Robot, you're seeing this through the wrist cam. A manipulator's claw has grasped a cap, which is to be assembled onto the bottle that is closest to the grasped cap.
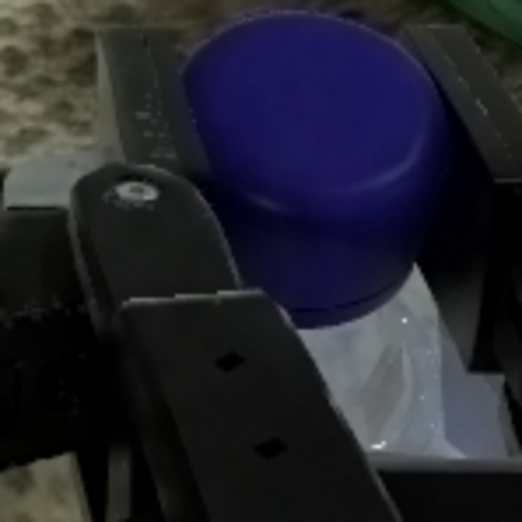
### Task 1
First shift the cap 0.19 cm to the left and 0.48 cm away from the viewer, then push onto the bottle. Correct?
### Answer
Not yet. That move goes the wrong way. Tilt the cap's rear end 15 degrees to the left and 8 degrees toward the viewer, pivoting on its lower end. Shift the cap 0.19 cm to the left and 0.48 cm toward the viewer. Then slide it straight on.
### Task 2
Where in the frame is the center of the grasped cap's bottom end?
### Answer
(287,216)
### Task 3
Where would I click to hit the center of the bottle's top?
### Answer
(300,332)
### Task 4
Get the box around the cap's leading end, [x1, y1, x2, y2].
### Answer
[157, 115, 418, 330]
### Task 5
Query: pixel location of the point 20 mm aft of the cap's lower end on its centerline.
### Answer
(311,103)
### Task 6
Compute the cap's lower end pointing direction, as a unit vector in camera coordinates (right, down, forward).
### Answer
[0.02, 0.70, 0.72]
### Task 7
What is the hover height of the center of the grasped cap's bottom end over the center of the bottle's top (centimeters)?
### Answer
2.27 cm
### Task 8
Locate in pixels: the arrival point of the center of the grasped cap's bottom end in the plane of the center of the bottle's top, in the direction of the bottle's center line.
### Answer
(306,293)
